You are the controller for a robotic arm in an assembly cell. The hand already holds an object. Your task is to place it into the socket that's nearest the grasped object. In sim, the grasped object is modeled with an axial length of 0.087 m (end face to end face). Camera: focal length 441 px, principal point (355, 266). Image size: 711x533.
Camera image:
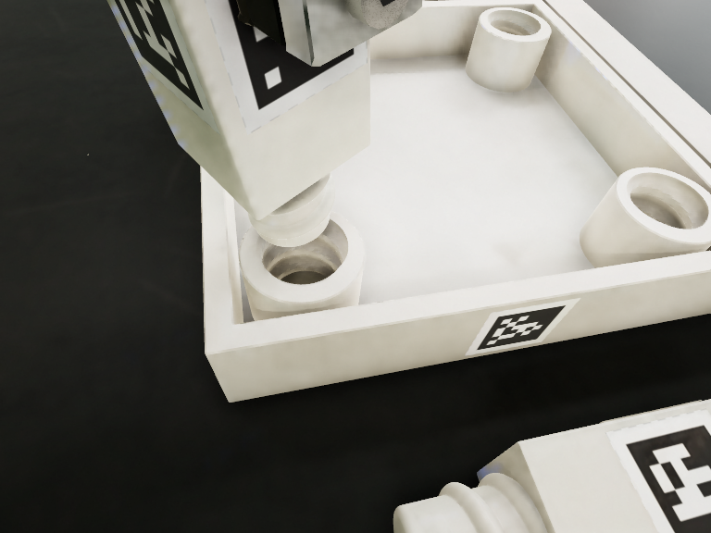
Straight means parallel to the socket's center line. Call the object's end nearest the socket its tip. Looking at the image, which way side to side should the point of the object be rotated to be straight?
Left
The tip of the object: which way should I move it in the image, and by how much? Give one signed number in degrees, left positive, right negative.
6°
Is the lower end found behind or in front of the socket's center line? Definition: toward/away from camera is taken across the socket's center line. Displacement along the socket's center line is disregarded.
behind
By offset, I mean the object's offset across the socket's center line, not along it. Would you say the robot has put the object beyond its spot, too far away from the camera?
Yes
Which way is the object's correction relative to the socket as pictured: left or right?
Right
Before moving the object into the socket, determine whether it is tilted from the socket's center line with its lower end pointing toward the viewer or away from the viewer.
away
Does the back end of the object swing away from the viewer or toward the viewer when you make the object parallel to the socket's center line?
away
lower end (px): (292, 218)
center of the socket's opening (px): (303, 246)
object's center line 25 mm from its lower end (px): (274, 146)
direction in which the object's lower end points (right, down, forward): [0.04, 0.52, 0.85]
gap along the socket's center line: 2.7 mm
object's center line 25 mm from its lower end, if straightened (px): (287, 140)
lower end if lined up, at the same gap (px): (303, 239)
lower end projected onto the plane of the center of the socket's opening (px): (293, 224)
